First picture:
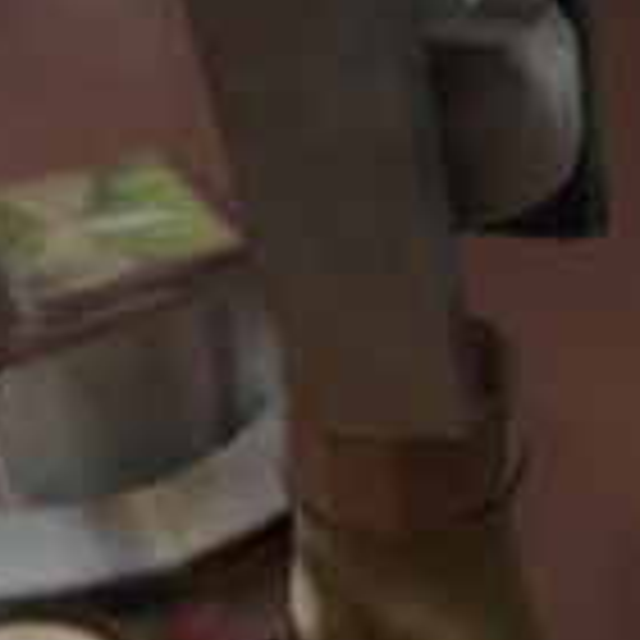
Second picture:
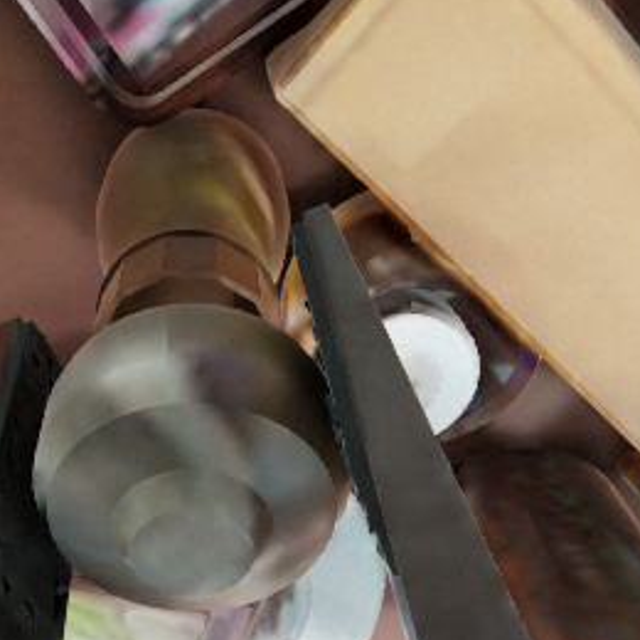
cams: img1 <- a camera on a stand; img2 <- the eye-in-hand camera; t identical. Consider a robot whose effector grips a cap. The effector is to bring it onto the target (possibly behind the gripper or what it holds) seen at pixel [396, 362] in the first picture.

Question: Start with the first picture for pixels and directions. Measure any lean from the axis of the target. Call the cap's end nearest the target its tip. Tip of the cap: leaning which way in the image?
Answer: Right
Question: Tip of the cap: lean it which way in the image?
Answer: Left
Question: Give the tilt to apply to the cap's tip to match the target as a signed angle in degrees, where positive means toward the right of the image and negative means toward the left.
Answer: -4.5°
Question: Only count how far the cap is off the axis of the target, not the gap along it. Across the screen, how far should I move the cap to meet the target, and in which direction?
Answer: 4.5 mm to the left
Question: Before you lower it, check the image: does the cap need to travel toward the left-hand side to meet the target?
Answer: Yes
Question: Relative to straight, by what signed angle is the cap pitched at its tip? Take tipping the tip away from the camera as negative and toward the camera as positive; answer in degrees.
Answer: +3.6°
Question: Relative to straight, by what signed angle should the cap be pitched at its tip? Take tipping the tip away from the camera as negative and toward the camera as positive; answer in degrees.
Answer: -3.6°
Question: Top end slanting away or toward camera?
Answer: away
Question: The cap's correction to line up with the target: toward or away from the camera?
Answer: Away
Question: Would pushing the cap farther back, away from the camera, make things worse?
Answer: No
